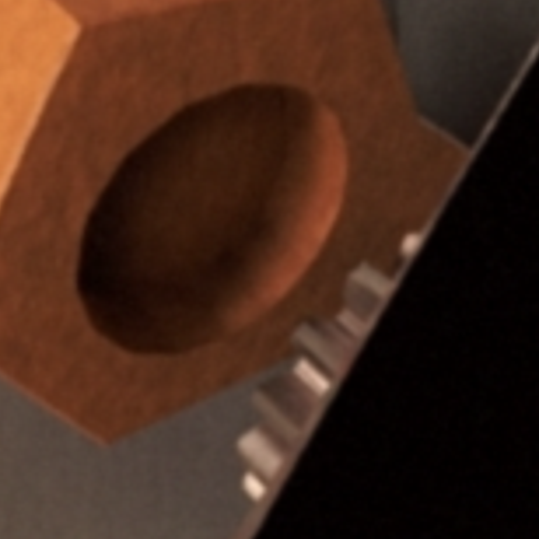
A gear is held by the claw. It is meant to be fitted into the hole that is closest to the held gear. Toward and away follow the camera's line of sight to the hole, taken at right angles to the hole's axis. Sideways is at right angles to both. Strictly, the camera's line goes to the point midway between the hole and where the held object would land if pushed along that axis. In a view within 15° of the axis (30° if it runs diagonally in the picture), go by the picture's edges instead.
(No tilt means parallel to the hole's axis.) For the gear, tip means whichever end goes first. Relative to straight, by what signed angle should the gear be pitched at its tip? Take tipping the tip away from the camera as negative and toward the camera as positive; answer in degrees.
-2.4°

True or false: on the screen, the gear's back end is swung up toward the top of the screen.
True

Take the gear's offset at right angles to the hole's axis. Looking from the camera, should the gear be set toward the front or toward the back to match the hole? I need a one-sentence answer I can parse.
It should be set toward the front.

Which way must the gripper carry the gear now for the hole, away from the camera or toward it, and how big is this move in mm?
Toward the camera, 6.1 mm.
